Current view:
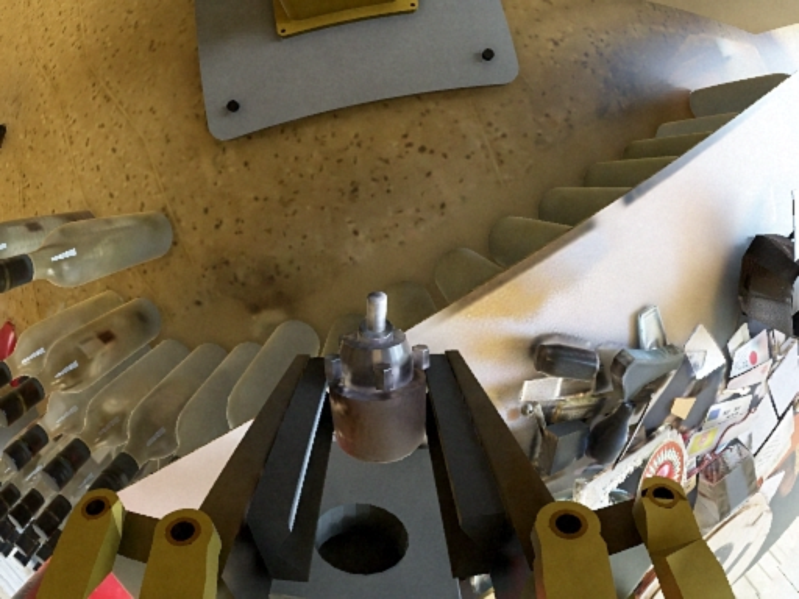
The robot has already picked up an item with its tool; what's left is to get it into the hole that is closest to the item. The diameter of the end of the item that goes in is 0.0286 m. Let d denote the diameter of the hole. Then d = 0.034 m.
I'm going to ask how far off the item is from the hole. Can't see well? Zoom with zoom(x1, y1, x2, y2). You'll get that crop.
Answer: zoom(160, 179, 580, 599)
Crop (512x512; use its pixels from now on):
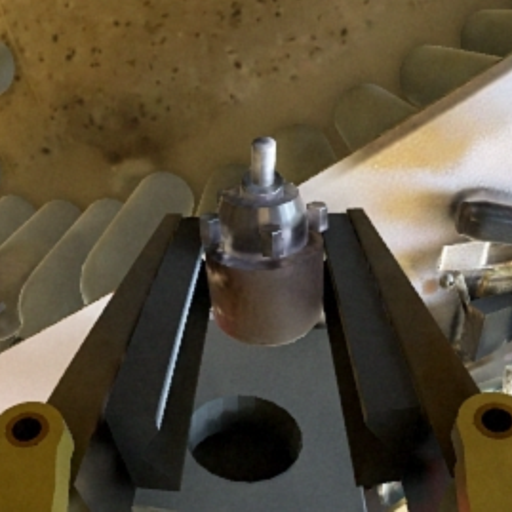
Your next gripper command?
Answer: Tilt the item's rear end 8° right, pivoting on its leading end. Shift the item 3 mm left and 12 mm to the near side. Then push it straight in.
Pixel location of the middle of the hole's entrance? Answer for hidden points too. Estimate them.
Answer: x=244, y=435
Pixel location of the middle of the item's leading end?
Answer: x=268, y=314
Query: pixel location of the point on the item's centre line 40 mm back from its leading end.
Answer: x=259, y=173
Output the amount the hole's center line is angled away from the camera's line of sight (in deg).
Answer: 38°
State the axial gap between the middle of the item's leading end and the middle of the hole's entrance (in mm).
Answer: 38 mm
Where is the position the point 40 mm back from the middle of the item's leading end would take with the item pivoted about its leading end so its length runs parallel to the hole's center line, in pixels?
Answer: x=284, y=173
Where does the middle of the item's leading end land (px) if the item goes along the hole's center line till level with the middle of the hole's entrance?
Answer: x=257, y=408
